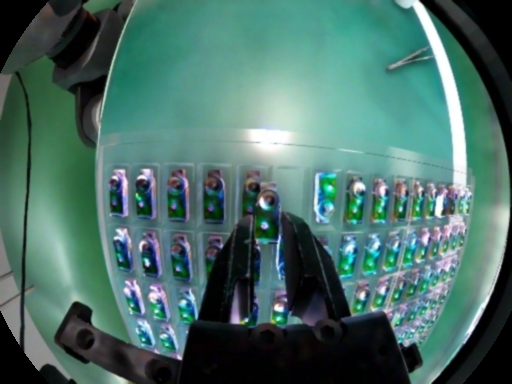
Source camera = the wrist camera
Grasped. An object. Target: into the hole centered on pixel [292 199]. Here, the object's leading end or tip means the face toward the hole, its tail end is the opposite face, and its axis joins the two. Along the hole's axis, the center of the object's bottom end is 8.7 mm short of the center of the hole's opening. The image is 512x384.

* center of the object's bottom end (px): [267, 211]
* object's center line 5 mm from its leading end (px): [267, 212]
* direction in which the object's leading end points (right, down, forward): [0.00, -0.01, 1.00]
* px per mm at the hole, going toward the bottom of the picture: 1.6
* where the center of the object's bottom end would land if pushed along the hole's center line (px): [265, 209]
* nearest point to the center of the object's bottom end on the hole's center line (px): [296, 201]

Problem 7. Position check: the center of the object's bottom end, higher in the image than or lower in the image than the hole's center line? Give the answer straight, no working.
lower

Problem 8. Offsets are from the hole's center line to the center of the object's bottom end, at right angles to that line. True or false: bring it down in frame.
False

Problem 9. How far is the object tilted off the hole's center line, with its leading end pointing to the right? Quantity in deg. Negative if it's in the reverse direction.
3

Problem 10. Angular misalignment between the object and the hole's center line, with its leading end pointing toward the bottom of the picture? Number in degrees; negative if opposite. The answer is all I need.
4

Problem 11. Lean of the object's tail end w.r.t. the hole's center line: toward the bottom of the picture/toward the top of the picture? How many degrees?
4 degrees up
